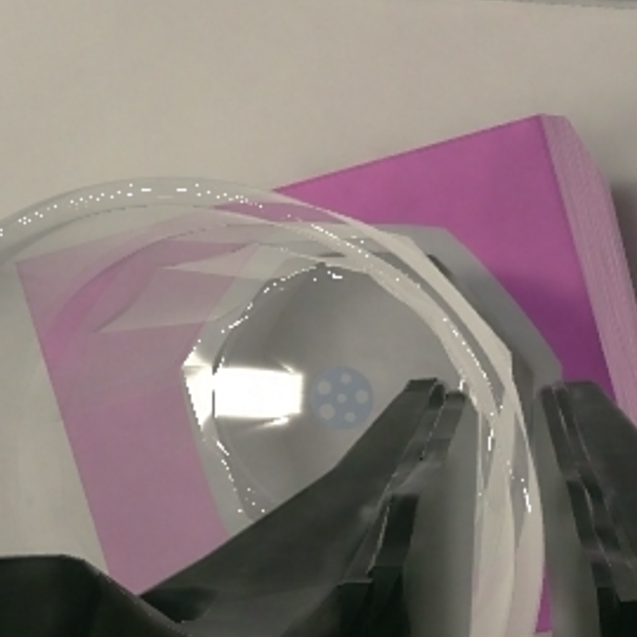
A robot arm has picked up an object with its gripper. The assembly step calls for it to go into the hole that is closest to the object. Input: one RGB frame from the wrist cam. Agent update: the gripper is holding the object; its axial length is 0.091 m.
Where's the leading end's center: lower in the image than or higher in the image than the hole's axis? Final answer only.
higher
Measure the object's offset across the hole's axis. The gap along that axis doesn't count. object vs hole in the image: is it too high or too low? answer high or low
high
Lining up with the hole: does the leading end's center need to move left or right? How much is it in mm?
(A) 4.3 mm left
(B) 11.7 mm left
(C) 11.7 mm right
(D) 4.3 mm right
A
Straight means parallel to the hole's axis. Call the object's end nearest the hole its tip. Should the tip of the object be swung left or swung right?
It should be swung right.
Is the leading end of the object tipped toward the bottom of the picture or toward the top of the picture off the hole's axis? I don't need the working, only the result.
down
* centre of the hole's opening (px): [367, 413]
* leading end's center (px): [343, 396]
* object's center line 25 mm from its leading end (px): [312, 424]
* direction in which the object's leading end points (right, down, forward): [0.07, -0.08, 0.99]
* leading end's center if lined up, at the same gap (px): [323, 449]
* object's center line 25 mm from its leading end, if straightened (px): [298, 429]
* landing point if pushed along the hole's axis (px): [386, 365]
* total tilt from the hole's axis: 6 degrees
